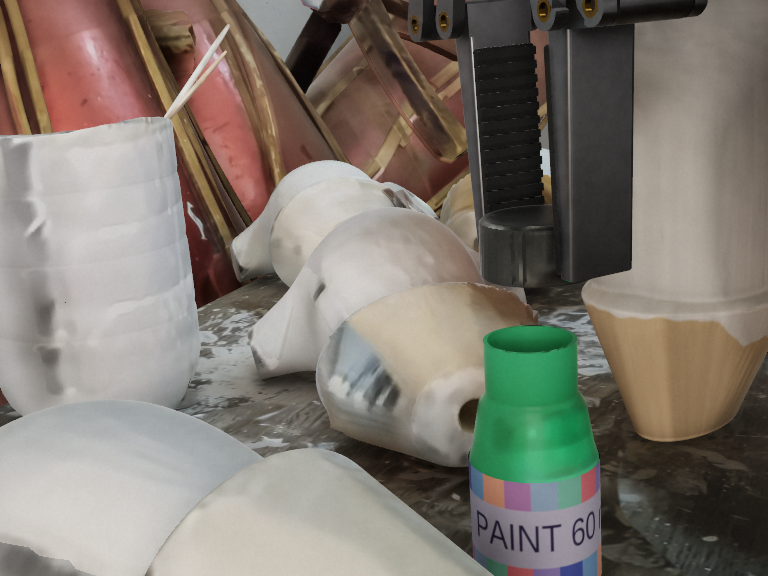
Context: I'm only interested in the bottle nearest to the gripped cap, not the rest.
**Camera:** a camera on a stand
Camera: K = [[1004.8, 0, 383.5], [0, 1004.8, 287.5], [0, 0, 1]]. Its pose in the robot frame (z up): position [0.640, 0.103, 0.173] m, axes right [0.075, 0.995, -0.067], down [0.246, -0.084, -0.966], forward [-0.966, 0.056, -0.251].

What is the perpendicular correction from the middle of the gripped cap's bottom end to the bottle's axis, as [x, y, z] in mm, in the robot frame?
[3.2, -4.5, 0.0]
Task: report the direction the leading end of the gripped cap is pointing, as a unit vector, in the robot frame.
[0.00, 0.01, -1.00]
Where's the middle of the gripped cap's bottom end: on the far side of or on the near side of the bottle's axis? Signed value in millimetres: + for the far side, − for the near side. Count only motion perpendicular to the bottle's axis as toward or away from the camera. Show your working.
Leading end at [540, 272], bottle at [529, 338]
Gap along the axis ≈ 19.4 mm
Pushed straight on, it lands at [542, 334]
Its miss has a component of 4.1 px to the far side
Scale that way ≈ 1.01 px/mm
Offset = 4.1 / 1.01 = 4.1 mm
Answer: 4.1
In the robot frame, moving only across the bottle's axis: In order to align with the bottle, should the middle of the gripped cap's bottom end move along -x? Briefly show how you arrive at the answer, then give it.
Move right ≈ -3.7 mm, along [0.21, 0.98, 0.00]
Move to the far side ≈ -4.1 mm, along [-0.98, 0.21, 0.00]
x: -3.7 × 0.21 + -4.1 × -0.98 = 3.2 mm
Answer: No
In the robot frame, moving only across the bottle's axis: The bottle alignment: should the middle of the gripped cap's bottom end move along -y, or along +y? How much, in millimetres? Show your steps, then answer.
Move right ≈ -3.7 mm, along [0.21, 0.98, 0.00]
Move to the far side ≈ -4.1 mm, along [-0.98, 0.21, 0.00]
y: -3.7 × 0.98 + -4.1 × 0.21 = -4.5 mm
Answer: 4.5 mm -y
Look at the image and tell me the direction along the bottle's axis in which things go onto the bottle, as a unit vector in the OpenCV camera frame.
[0.07, 0.97, 0.25]
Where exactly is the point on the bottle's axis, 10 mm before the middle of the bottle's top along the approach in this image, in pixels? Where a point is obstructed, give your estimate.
[528, 306]
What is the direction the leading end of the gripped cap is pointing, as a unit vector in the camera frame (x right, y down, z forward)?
[0.08, 0.96, 0.25]
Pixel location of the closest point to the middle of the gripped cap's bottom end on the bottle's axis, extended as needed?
[527, 276]
